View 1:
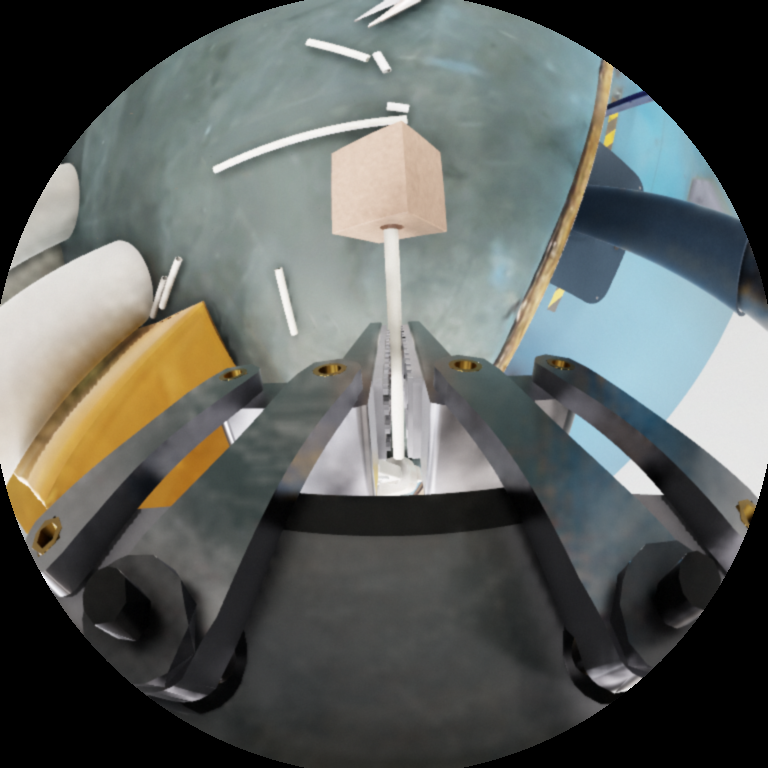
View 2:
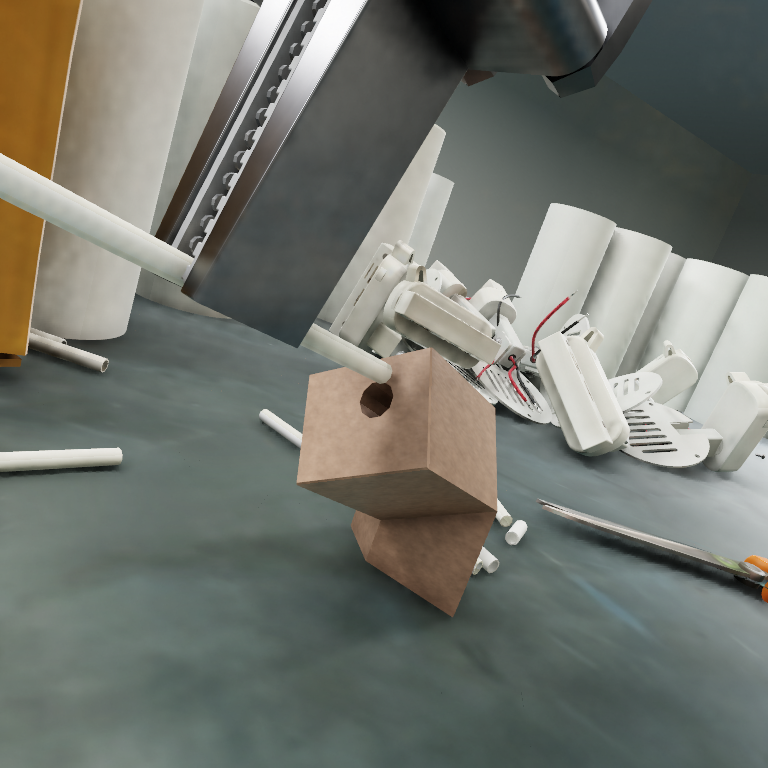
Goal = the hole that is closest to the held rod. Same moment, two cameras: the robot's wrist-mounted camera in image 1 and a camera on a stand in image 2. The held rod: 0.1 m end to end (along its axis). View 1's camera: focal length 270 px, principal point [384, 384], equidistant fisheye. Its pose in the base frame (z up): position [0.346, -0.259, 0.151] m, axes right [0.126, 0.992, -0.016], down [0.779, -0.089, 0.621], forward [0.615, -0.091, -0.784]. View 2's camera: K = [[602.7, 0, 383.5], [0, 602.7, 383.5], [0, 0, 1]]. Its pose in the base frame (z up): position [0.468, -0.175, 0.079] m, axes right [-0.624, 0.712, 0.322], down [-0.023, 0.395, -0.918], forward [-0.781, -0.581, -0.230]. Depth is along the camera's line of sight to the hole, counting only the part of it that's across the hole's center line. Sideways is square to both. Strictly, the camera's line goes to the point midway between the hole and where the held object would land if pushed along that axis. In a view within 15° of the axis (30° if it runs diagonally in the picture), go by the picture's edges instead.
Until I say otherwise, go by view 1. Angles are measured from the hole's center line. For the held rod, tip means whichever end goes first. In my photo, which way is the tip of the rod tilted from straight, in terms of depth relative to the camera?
Toward the camera
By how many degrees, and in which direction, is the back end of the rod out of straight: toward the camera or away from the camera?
7°, away from the camera
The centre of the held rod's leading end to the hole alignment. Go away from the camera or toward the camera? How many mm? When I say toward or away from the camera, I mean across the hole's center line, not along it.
Away, 6.0 mm
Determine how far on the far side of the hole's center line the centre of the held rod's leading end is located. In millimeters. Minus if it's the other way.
-6.0
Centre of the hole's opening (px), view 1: [391, 227]
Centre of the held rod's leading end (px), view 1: [390, 229]
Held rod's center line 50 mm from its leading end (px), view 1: [396, 357]
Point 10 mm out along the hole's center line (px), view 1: [392, 251]
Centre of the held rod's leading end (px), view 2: [383, 373]
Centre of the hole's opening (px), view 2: [376, 399]
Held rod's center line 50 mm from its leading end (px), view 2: [218, 288]
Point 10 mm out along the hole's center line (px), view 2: [353, 383]
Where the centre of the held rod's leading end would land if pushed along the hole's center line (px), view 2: [388, 377]
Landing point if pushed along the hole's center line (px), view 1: [390, 223]
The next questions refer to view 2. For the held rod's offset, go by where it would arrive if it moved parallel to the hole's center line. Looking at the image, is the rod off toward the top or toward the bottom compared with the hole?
It's off toward the top of the image.
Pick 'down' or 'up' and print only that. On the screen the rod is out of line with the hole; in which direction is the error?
up
